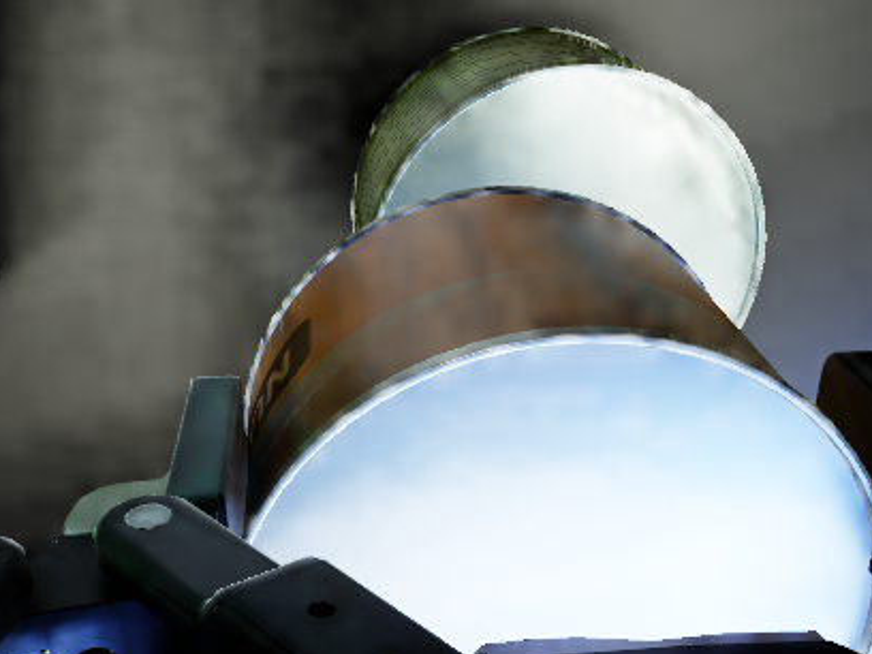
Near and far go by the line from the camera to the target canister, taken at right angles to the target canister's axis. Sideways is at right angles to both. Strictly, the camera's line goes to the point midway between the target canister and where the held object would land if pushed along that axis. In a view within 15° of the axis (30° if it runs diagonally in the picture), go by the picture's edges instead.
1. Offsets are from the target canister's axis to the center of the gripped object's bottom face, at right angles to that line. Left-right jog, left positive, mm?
-26.0 mm
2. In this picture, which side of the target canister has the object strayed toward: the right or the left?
It has strayed toward the left.
